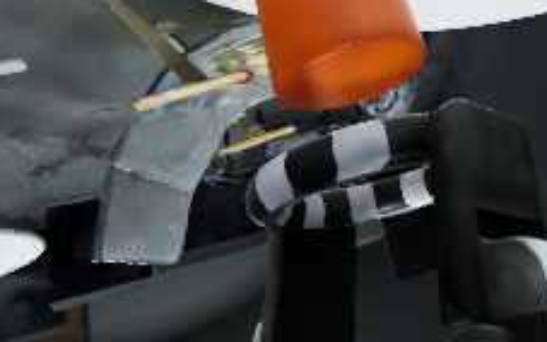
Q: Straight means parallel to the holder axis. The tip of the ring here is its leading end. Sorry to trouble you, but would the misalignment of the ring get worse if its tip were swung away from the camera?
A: Yes

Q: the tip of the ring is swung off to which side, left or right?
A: right
